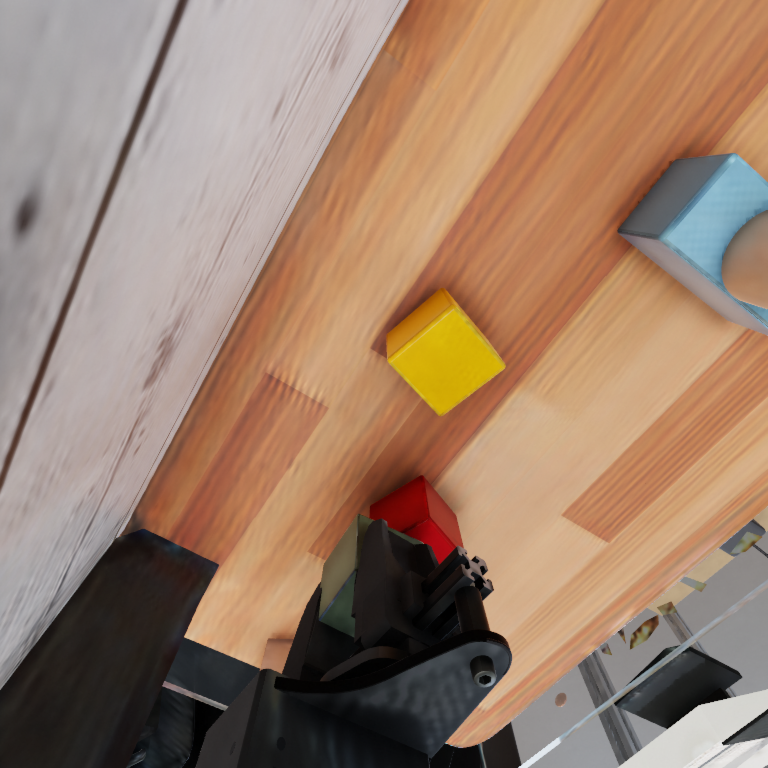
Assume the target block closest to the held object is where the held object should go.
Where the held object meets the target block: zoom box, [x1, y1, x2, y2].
[240, 420, 530, 710]
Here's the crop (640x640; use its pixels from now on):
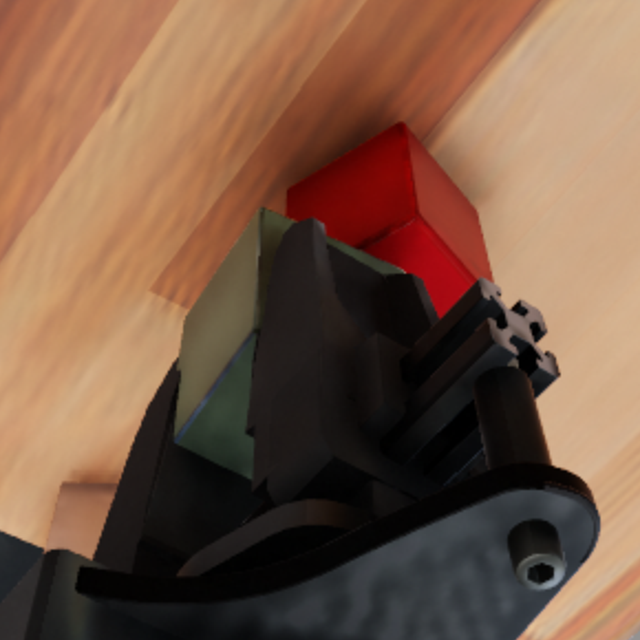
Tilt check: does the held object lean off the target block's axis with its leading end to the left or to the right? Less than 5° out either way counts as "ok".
ok
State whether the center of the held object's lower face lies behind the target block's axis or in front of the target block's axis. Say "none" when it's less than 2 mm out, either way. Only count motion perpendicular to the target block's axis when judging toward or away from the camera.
In front
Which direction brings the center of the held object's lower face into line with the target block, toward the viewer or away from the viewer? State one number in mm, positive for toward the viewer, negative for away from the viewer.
-7
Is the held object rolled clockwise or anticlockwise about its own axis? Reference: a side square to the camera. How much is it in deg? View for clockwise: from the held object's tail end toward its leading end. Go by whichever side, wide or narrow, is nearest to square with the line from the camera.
29.2° clockwise
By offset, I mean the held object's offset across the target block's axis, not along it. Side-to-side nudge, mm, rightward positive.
18 mm
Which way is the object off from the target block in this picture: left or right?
left
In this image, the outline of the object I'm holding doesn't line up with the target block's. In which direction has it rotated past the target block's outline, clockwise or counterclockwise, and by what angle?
Counterclockwise, 23.9°.
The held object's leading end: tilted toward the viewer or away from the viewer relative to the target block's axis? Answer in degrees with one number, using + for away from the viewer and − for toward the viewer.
1.1
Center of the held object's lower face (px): (293, 293)
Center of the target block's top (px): (392, 304)
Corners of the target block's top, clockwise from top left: (279, 291), (416, 213), (504, 316), (371, 387)
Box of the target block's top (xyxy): [279, 213, 504, 387]
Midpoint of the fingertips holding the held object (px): (280, 324)
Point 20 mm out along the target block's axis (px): (402, 394)
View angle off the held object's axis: 42.7°
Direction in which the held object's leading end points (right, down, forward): [-0.02, -0.38, 0.93]
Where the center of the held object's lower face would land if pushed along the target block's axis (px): (293, 277)
